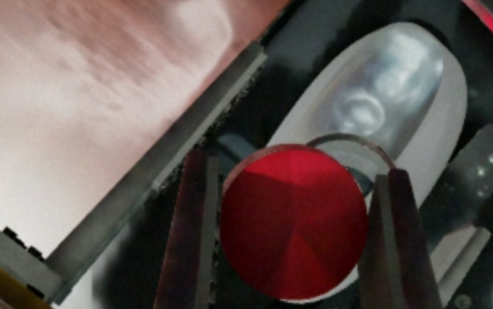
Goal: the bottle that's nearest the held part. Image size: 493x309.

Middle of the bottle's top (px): (338, 209)
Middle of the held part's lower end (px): (289, 215)
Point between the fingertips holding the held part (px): (292, 212)
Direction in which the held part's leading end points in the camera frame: [-0.12, -0.14, 0.98]
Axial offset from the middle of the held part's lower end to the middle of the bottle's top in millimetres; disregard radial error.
Unclear from nearly end-on: probably 0 to 14 mm. A side view would help.
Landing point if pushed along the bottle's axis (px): (291, 211)
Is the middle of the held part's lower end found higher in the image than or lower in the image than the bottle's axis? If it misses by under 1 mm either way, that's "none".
none
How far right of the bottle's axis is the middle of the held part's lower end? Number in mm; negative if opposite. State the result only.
-10
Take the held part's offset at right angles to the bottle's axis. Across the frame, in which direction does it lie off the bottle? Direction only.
left
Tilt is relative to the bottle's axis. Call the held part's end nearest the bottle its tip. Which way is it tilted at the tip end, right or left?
left
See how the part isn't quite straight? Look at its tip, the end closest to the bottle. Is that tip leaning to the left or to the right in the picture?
Left
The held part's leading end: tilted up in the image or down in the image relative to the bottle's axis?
Down
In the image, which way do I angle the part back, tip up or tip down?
Tip up
